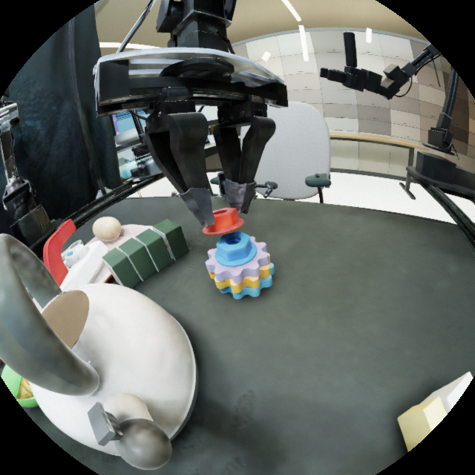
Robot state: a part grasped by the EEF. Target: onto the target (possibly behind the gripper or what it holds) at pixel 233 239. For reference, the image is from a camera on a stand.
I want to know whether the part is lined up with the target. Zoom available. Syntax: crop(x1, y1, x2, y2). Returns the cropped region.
crop(170, 170, 270, 270)
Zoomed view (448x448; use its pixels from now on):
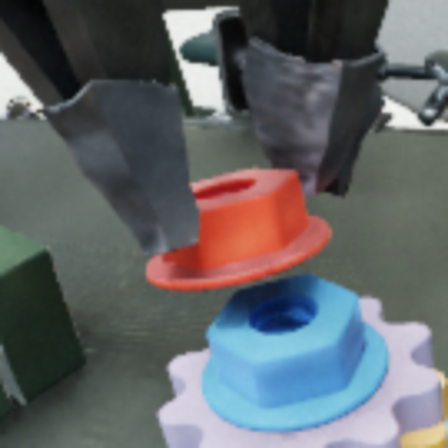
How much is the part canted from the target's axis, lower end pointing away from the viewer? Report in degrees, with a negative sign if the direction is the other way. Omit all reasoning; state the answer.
-12.0
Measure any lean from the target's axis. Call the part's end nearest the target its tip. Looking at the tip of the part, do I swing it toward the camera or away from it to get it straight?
Away
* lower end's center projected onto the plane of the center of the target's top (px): (245, 282)
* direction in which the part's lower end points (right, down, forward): [0.20, 0.91, 0.35]
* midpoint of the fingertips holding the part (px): (240, 227)
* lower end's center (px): (239, 256)
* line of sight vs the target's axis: 57.1°
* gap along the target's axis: 5.7 mm
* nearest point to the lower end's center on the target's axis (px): (277, 284)
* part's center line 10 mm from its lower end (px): (226, 204)
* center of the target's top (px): (282, 312)
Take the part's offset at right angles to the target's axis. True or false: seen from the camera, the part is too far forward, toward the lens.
False
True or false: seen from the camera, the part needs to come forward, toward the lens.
True
